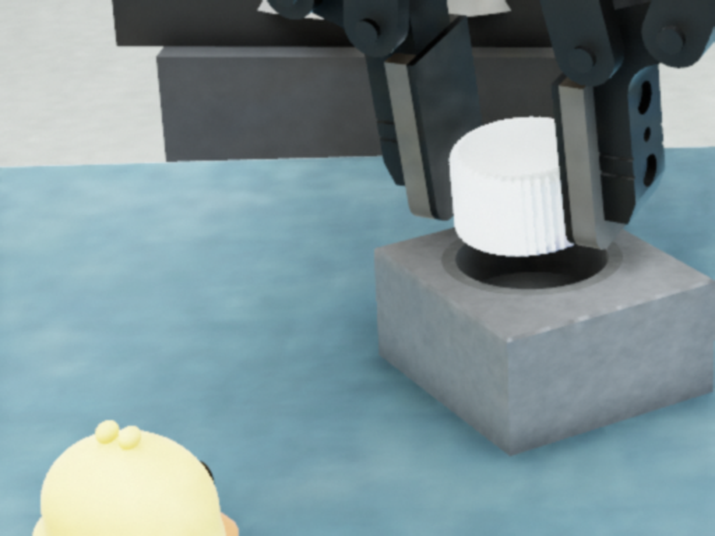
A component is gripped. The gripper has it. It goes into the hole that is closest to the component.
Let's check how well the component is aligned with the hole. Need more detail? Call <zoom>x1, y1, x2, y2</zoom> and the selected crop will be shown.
<zoom>370, 70, 670, 370</zoom>
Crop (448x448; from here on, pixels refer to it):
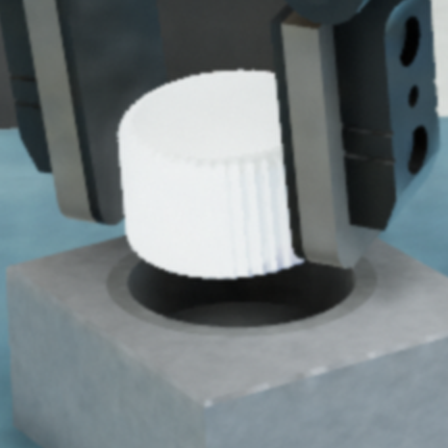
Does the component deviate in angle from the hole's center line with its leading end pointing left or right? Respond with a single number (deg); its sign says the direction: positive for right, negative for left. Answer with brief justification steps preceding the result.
Leading end at [235, 225]
10 mm back along its center line: [230, 160]
If it were straight, that would be at [234, 156]
The difference has a component of 4.5 px left
At about 7.45 px/mm, that's 4.5 / 7.45 = 0.6 mm
Its tail end leans asin(0.6 / 10) = 3° that way, so its leading end points right
=> 3
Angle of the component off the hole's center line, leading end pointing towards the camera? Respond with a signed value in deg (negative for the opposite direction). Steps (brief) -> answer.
If it were straight, the component would be seen about 67° from end-on
It's seen about 61° from end-on
Its tail end leans 67 - 61 = 6° closer to the camera, so its leading end points farther from the camera
=> -6
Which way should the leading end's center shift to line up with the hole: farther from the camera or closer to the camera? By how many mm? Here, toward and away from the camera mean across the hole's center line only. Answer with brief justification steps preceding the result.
Leading end at [235, 225], hole at [241, 279]
Gap along the axis ≈ 4.8 mm
Pushed straight in, it lands at [236, 257]
Its miss has a component of 22.2 px farther from the camera
Scale that way ≈ 2.96 px/mm
Offset = 22.2 / 2.96 = 7.5 mm
=> 7.5 mm closer
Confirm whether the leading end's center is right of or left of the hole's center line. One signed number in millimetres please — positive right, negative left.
-0.6
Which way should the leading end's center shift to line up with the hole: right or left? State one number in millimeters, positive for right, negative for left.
0.6
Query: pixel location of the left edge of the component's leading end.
[126, 233]
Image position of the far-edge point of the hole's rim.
[240, 235]
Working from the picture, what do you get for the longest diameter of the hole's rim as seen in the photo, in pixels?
229
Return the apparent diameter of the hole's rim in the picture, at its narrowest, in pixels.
92
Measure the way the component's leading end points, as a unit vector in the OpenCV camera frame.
[0.12, 0.86, 0.49]
